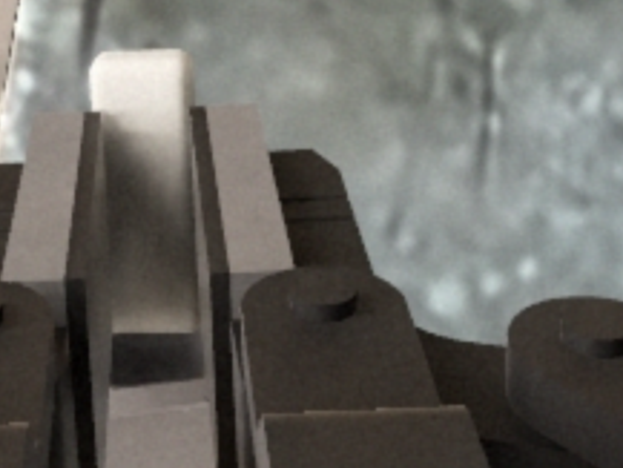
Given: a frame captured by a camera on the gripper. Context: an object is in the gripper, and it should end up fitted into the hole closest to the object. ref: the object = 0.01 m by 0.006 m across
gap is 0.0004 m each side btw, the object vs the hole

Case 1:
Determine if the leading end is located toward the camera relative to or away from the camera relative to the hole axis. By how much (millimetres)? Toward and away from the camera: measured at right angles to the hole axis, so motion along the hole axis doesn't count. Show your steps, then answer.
Leading end at [155, 325], hole at [153, 355]
Gap along the axis ≈ 7.6 mm
Pushed straight in, it lands at [158, 375]
Its miss has a component of 20.2 px toward the camera
Scale that way ≈ 7.66 px/mm
Offset = 20.2 / 7.66 = 2.6 mm
Final answer: 2.6 mm toward

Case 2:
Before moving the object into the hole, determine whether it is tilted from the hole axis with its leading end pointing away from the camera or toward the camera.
toward

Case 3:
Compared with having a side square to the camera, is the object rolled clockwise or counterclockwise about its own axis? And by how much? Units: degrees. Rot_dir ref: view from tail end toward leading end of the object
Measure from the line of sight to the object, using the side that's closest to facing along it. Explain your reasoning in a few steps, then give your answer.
Across its leading end, its midline runs from [106, 325] to [205, 325]
Square to the camera, that would run from [106, 328] to [205, 323]
So it's rolled about 7° clockwise
Final answer: 7 degrees clockwise

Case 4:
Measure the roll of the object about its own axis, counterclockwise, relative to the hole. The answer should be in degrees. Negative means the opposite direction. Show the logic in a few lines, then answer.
Across its leading end, its midline runs from [106, 325] to [205, 325]
Matched to the hole, that would run from [106, 329] to [204, 321]
So it's rolled about 12° clockwise
Final answer: -12

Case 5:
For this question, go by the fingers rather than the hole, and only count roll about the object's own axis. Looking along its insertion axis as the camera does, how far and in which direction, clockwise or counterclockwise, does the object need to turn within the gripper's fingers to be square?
It needs to turn 6° counterclockwise in the fingers.

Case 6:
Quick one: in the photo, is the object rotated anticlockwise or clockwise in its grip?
It's rotated clockwise in its grip.
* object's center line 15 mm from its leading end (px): [147, 181]
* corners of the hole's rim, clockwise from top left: [98, 336], [199, 324], [210, 375], [105, 388]
